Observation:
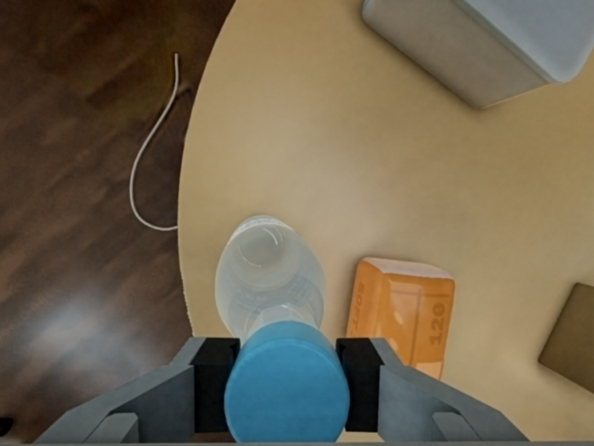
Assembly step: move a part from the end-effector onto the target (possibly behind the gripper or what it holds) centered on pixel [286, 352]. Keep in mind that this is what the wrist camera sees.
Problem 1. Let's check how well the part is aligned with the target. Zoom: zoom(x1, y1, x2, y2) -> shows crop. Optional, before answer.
zoom(220, 266, 400, 446)
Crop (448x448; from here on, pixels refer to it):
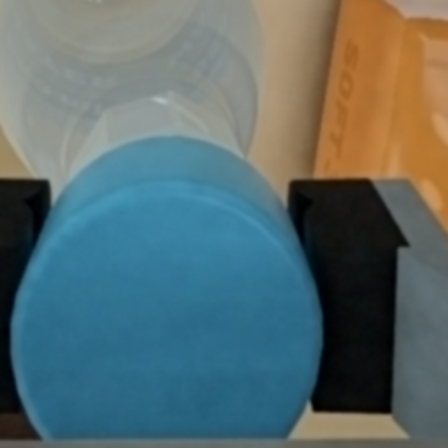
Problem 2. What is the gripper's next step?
Swing the part's back end 6 degrees right and 7 degrees farther from the camera, pivoting on its leading end. Then guide it straight on.
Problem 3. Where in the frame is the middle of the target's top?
[165, 215]
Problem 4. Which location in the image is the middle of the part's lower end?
[168, 262]
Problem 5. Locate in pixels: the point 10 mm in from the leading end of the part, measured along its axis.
[167, 313]
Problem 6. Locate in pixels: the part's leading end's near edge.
[143, 133]
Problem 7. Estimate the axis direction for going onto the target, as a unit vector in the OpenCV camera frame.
[-0.16, -0.09, 0.98]
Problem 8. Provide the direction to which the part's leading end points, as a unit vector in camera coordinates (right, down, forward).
[-0.03, 0.02, 1.00]
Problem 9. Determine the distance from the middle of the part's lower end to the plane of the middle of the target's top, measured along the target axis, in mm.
9
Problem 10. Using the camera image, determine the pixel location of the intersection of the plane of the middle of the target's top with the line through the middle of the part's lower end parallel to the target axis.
[159, 218]
